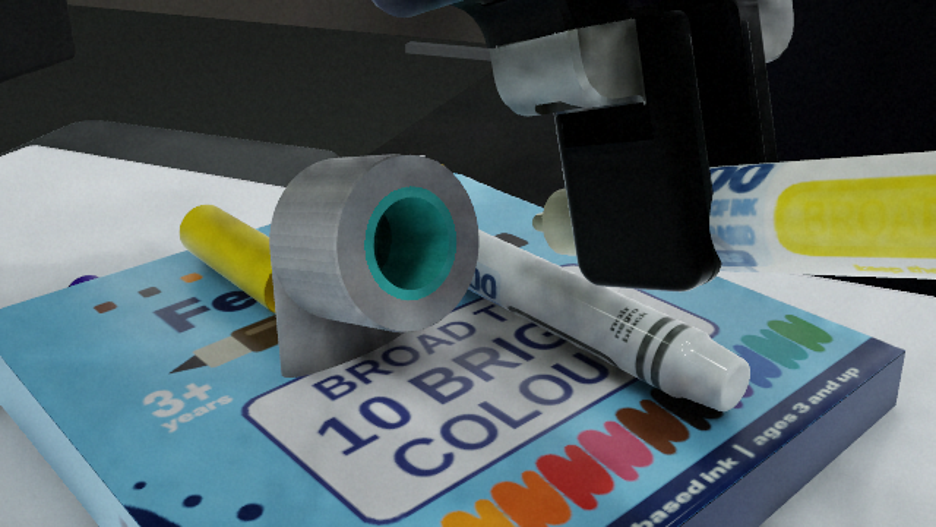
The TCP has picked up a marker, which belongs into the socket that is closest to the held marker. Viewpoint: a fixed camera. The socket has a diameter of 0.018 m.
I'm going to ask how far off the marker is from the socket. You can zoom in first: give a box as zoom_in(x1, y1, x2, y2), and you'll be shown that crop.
zoom_in(310, 17, 820, 527)
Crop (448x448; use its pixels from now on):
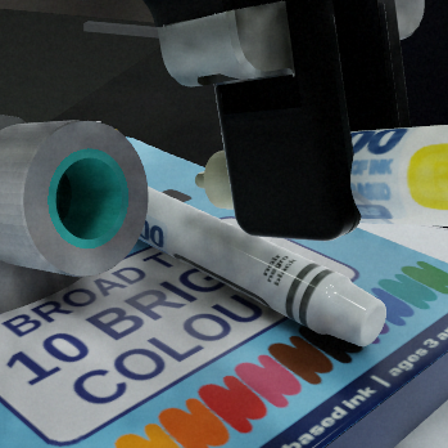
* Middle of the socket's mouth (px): x=89, y=198
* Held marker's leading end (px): x=197, y=180
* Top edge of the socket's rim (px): x=91, y=157
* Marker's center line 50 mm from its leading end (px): x=419, y=176
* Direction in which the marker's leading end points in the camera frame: [-0.63, -0.02, 0.78]
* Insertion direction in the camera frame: [-0.64, -0.06, 0.76]
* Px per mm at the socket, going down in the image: 4.5
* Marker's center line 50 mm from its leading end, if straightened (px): x=423, y=186
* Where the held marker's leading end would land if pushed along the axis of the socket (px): x=123, y=178

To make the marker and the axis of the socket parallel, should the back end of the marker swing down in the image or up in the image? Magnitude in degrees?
Down, 2°

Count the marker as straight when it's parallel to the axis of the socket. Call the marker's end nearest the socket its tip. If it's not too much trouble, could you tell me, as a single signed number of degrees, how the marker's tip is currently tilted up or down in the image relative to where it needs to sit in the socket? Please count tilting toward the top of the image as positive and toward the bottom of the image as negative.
-2°

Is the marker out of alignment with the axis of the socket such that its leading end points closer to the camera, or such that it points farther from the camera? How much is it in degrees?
Farther, 1°

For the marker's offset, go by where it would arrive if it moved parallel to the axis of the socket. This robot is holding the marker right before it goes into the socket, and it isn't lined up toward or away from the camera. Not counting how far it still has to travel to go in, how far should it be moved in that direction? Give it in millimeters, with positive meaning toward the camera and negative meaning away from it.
+9.1 mm

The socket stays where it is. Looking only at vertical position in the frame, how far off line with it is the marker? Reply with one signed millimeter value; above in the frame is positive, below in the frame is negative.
+4.9 mm

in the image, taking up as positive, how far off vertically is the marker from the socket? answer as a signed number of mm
+4.9 mm
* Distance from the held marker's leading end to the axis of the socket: 10.4 mm
